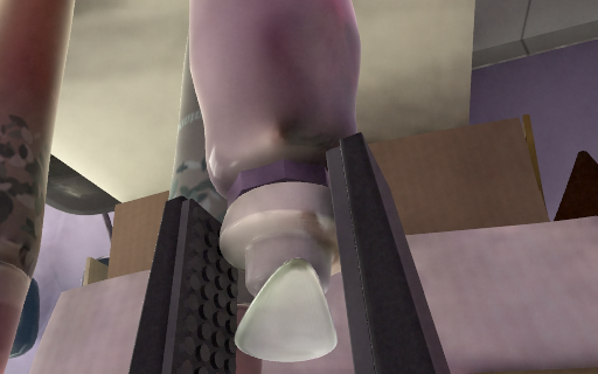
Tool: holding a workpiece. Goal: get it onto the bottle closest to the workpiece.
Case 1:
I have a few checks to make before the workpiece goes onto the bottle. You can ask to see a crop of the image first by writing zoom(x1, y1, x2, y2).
zoom(140, 40, 470, 370)
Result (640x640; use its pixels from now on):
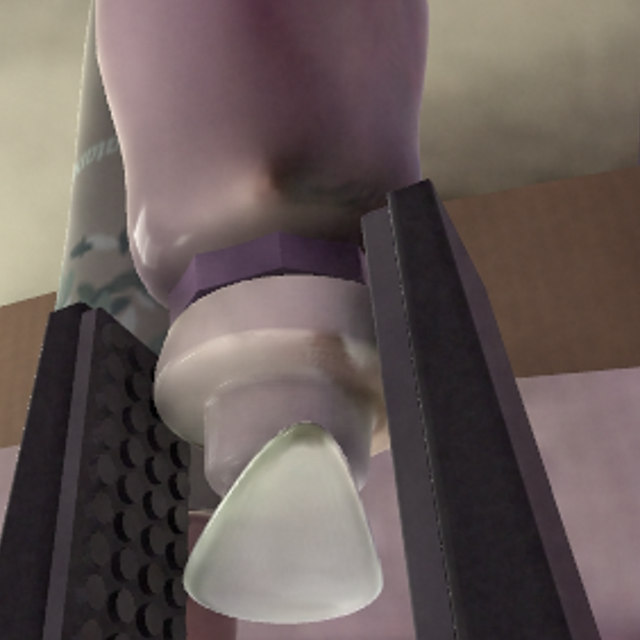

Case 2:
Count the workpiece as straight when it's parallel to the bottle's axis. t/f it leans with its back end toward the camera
true

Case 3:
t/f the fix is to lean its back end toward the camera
false

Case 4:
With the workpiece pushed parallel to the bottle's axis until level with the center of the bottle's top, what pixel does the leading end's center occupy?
[295, 315]

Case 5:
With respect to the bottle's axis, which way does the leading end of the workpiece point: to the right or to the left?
Right

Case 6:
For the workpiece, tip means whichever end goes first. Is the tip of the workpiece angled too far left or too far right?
Too far right

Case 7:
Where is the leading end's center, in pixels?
[298, 352]

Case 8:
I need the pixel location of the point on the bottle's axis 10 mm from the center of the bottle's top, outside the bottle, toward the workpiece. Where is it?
[287, 400]

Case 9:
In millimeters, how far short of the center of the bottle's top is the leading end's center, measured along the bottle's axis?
5 mm

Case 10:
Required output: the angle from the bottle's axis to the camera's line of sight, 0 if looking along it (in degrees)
63°

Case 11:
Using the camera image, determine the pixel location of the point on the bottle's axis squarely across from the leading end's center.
[283, 360]

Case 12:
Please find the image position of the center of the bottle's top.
[280, 324]

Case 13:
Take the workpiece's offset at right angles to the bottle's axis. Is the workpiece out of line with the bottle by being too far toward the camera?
Yes

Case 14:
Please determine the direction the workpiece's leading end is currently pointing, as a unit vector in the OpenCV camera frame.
[0.00, -0.78, 0.63]

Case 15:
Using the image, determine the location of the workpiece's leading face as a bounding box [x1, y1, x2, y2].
[164, 268, 431, 418]

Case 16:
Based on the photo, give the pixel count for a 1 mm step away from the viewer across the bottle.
3.7
